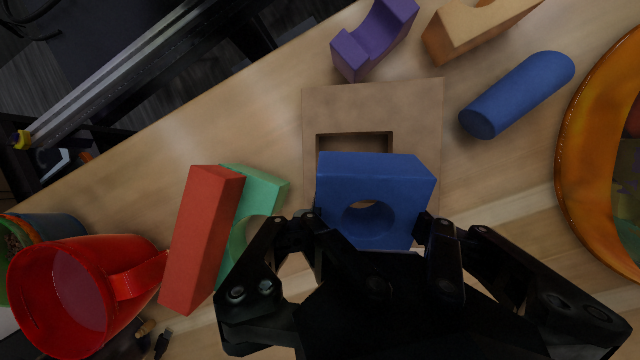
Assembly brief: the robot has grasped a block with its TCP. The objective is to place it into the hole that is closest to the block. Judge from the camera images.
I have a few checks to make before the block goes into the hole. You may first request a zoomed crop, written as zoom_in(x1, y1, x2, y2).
zoom_in(270, 80, 450, 260)
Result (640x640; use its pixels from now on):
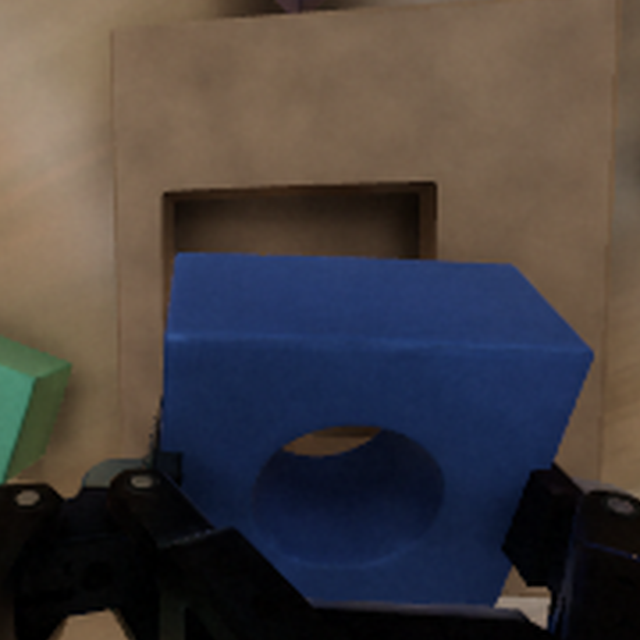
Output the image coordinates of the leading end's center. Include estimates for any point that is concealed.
[322, 396]
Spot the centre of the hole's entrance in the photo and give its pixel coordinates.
[295, 322]
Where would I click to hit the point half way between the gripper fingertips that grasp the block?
[321, 424]
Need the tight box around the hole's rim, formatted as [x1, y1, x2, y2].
[159, 179, 438, 457]
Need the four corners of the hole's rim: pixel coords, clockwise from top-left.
[159, 190], [438, 179], [433, 457], [165, 452]
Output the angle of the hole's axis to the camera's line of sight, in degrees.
3 deg
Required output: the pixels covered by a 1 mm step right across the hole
3.5
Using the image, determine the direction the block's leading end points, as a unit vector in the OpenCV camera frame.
[0.04, -0.52, 0.85]
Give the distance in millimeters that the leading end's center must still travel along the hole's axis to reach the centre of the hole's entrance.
Hard to tell from nearly end-on: about 16 to 37 mm. A look from the side would settle it.
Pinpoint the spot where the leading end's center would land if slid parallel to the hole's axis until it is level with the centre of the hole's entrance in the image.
[316, 382]
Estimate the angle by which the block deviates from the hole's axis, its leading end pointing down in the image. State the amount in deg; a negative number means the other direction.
-26
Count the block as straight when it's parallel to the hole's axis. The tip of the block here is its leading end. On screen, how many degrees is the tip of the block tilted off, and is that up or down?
26°, up
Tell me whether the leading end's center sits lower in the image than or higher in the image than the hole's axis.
lower
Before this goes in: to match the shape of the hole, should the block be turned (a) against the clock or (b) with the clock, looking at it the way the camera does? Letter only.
a
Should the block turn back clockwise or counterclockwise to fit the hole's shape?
counterclockwise
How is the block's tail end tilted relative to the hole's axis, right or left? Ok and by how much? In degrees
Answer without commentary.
right, 5 deg
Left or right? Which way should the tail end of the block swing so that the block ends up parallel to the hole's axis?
left
